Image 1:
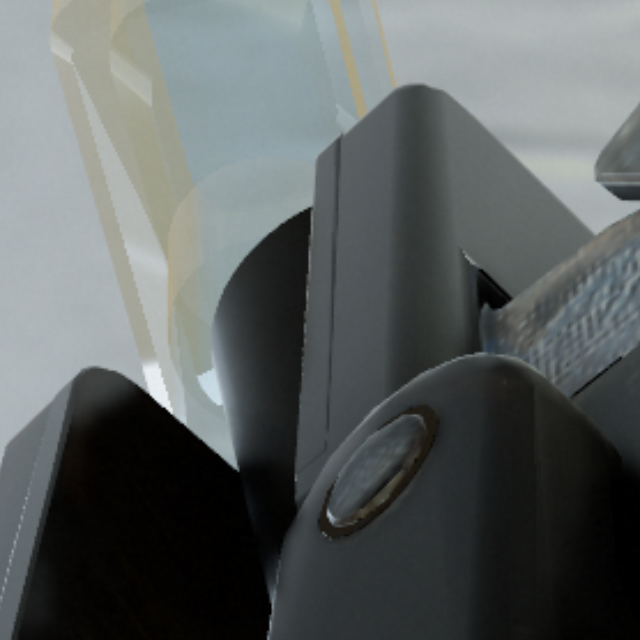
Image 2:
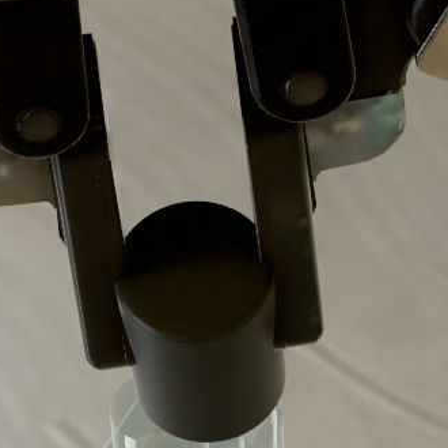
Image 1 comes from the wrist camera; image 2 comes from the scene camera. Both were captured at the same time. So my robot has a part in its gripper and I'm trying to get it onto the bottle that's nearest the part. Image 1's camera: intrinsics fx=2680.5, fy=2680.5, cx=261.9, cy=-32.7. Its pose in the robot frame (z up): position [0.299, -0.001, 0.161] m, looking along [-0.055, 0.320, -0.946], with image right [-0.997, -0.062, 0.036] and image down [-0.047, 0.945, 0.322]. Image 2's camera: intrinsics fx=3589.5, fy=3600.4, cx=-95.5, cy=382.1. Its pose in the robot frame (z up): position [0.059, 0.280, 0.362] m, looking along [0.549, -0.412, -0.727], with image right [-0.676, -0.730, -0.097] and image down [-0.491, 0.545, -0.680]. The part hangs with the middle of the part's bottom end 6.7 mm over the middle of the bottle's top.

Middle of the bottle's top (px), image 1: (276, 334)
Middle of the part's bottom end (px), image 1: (384, 325)
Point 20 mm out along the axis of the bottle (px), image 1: (292, 514)
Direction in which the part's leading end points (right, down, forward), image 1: [-0.17, -0.52, 0.84]
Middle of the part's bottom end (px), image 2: (209, 374)
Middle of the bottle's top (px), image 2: (158, 407)
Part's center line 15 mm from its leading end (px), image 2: (200, 317)
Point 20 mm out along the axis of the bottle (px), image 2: (151, 298)
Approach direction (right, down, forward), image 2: [0.10, 0.68, 0.73]
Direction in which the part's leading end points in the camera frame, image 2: [0.15, 0.46, 0.87]
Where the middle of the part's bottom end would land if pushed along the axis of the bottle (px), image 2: (211, 410)
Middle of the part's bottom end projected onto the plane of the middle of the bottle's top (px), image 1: (375, 272)
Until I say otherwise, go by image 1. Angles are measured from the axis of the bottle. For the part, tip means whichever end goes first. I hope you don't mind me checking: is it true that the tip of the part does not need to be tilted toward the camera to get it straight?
Yes
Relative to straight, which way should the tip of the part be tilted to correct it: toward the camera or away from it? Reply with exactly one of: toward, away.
away
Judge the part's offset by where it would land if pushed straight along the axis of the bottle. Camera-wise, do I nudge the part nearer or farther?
farther
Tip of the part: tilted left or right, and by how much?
Left by 6°
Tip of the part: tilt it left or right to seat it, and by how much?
Right by 6°
